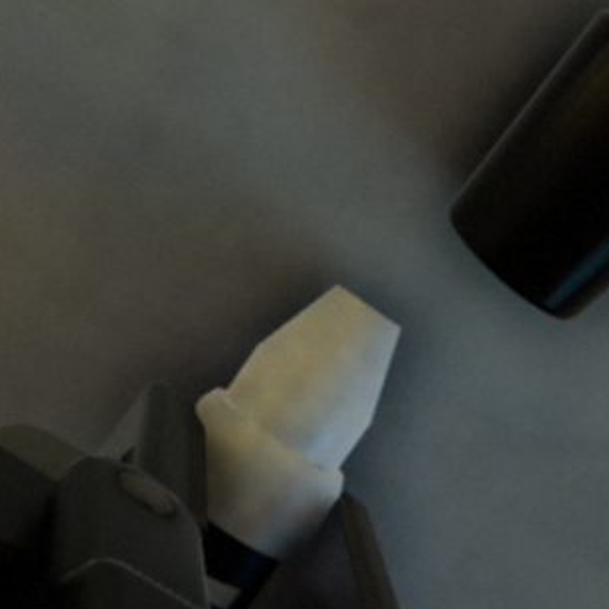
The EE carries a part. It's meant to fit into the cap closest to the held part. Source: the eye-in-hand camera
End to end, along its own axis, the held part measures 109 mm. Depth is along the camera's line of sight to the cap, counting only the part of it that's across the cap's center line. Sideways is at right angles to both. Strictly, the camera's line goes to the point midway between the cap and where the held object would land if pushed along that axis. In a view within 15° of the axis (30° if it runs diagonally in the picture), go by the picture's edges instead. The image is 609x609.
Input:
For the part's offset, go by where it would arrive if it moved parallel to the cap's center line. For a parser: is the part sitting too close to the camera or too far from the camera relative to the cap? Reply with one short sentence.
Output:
It is too far from the camera.
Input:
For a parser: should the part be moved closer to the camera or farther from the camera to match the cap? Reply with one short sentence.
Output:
It should be moved closer to the camera.
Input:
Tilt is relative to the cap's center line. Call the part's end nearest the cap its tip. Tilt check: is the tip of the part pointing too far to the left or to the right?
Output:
left
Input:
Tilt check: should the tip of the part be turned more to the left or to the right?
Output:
right
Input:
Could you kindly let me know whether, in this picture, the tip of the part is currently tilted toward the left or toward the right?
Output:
The tip is tilted toward the left.
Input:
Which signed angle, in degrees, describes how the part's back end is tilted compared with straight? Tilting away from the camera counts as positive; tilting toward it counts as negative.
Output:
-19°
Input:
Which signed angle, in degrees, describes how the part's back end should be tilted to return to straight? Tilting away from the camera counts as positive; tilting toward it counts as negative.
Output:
+19°
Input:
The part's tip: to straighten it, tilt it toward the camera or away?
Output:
Toward, by 19°.
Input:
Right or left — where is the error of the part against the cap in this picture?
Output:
Left
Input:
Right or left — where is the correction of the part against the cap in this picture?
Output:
Right
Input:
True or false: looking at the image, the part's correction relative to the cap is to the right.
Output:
True
